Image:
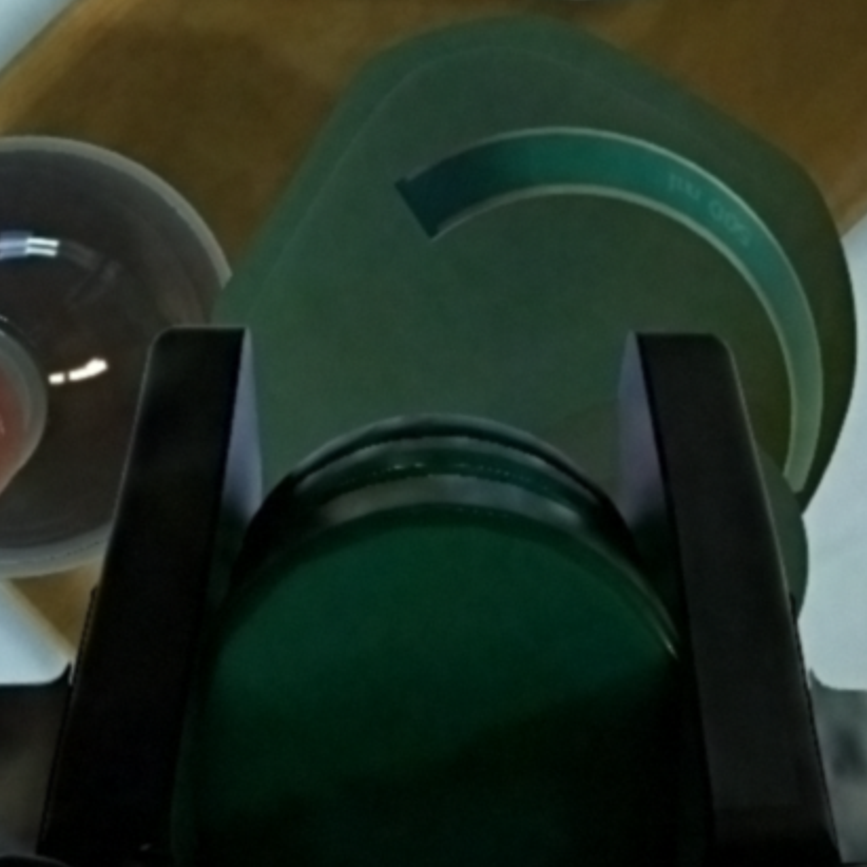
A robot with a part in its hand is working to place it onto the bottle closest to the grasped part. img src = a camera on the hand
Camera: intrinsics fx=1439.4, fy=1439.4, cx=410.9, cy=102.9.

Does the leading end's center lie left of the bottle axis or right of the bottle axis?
left
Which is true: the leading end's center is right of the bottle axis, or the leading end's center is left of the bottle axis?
left
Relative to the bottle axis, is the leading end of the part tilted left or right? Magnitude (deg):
1° right
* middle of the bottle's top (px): [641, 563]
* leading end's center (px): [436, 618]
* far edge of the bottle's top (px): [685, 724]
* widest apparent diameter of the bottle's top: 337 px
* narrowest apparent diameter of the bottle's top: 327 px
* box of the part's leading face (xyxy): [226, 409, 647, 826]
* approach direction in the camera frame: [-0.01, -0.04, 1.00]
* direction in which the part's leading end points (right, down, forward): [0.00, -0.03, 1.00]
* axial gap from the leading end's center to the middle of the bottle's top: 2.8 mm
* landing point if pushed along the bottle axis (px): [435, 604]
